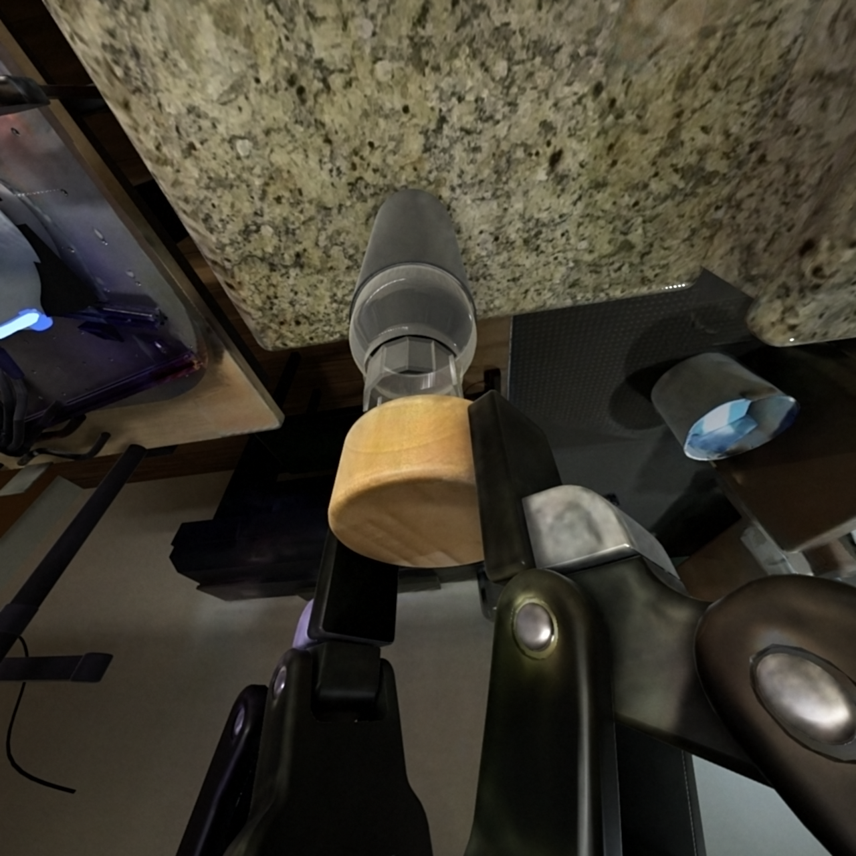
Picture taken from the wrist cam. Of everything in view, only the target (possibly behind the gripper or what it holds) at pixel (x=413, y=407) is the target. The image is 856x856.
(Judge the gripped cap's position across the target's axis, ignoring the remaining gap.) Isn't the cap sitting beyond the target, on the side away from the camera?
No
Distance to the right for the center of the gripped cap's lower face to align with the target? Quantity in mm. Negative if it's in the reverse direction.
-6
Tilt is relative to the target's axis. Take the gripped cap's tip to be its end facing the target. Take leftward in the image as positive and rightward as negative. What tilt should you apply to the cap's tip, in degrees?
2°
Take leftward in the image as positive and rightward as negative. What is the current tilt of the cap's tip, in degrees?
-2°
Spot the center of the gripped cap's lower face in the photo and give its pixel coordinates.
(429, 457)
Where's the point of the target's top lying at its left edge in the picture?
(362, 407)
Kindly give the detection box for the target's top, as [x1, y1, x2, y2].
[362, 366, 462, 439]
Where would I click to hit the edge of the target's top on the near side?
(411, 365)
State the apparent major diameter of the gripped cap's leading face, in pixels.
171
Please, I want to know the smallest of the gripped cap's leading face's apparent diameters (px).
108
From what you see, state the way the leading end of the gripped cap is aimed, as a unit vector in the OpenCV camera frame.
[0.00, -0.72, 0.69]
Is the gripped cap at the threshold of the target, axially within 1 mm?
no
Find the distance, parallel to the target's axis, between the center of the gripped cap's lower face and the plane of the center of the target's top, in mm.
41 mm
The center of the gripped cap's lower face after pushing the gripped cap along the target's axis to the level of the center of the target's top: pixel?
(426, 371)
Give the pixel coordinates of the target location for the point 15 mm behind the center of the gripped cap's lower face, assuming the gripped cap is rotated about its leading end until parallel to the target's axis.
(431, 503)
